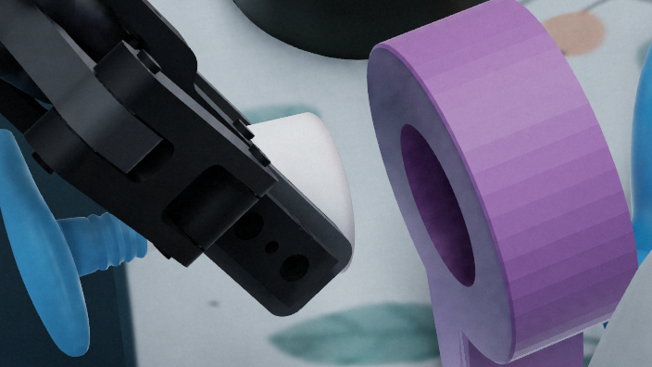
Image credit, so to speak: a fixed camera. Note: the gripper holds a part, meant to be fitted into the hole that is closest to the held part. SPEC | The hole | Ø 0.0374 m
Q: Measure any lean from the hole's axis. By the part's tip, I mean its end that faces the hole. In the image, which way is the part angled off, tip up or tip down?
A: Tip down
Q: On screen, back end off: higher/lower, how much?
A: Higher, 9°
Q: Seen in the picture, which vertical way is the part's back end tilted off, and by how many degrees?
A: Up, 9°
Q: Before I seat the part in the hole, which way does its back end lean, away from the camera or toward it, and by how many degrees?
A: Toward the camera, by 7 degrees.
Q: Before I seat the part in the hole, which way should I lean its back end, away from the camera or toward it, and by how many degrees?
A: Away from the camera, by 7 degrees.
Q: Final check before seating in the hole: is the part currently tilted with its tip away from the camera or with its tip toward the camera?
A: It is tilted with its tip 7° away from the camera.
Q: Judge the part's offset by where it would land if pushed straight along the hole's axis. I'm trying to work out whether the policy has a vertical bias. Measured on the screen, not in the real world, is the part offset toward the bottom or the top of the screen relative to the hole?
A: Top
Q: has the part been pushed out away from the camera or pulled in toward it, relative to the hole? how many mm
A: pushed out away from the camera, 2.8 mm
